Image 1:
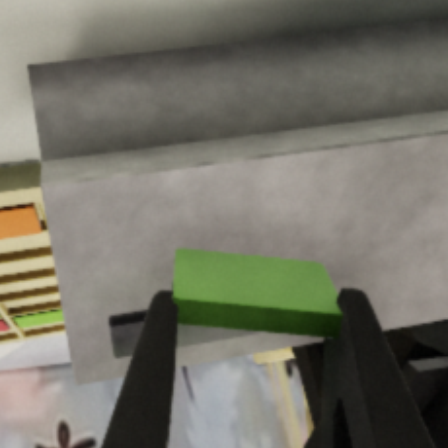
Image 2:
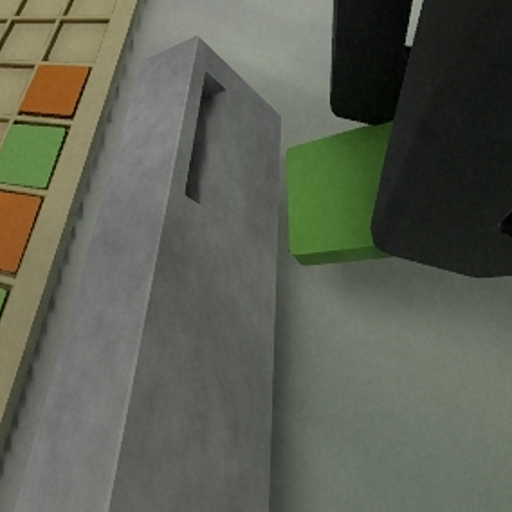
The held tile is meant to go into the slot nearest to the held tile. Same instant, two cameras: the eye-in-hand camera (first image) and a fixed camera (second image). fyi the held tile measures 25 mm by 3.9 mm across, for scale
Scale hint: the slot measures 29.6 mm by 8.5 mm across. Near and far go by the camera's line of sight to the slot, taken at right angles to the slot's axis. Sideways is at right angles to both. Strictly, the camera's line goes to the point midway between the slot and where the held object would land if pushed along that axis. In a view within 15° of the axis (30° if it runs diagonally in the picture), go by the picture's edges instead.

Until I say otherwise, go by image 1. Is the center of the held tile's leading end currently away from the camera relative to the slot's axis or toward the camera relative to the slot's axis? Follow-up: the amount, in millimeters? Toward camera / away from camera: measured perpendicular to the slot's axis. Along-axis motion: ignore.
Toward, 9.8 mm
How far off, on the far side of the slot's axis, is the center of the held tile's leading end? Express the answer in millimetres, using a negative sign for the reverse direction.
-9.8
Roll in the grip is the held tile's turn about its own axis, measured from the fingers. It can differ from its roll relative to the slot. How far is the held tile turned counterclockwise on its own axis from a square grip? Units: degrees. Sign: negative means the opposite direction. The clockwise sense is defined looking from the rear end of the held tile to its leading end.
-2.2
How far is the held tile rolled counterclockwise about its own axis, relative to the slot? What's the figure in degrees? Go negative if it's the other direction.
-12.4
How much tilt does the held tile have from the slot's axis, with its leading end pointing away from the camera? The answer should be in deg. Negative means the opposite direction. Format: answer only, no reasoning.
+5.0
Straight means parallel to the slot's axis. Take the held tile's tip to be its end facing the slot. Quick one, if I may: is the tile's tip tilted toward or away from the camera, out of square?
Away
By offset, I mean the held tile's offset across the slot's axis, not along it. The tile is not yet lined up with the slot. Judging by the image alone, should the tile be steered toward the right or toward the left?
Toward the left
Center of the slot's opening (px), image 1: (191, 324)
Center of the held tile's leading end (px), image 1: (248, 265)
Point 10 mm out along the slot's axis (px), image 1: (200, 346)
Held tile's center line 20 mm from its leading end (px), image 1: (257, 306)
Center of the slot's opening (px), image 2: (208, 136)
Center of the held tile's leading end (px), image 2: (291, 201)
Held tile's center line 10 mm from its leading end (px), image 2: (345, 190)
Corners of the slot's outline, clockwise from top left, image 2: (205, 70), (226, 90), (211, 211), (184, 195)
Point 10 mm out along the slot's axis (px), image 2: (250, 126)
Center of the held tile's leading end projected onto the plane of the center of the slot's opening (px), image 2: (241, 204)
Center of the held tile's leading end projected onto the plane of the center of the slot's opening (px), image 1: (235, 245)
